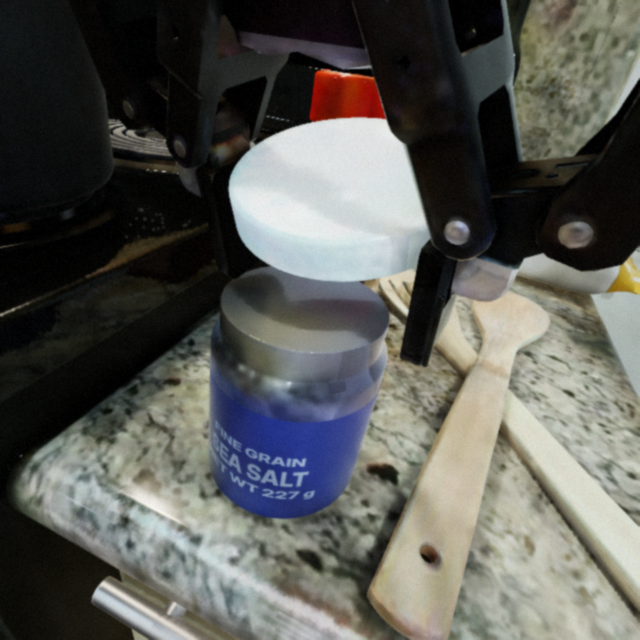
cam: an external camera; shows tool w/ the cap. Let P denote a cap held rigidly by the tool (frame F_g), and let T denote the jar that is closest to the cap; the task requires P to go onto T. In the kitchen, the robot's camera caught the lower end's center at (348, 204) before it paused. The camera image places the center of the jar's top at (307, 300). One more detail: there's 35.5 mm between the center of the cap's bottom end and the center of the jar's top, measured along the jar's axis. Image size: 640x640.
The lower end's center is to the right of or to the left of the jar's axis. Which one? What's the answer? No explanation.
right
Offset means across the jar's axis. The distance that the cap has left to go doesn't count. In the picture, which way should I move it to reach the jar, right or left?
left
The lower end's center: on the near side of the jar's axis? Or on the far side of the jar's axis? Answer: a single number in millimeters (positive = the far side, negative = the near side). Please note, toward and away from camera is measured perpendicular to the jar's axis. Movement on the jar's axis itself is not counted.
-2
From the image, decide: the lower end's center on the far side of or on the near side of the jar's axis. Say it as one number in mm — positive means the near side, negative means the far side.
2
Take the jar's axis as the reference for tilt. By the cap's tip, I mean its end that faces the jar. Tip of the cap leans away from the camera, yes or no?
Yes
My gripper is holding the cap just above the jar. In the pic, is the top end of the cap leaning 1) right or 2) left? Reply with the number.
2
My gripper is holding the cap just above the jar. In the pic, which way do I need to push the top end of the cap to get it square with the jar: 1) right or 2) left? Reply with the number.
1
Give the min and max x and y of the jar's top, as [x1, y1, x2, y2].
[220, 263, 390, 352]
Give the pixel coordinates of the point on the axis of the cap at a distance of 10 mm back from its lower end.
(347, 172)
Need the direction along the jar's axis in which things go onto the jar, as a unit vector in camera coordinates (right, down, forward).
[-0.14, 0.83, 0.53]
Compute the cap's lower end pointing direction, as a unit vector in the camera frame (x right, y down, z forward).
[0.07, 0.65, 0.76]
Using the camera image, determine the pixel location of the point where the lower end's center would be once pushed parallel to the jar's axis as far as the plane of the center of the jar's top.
(329, 307)
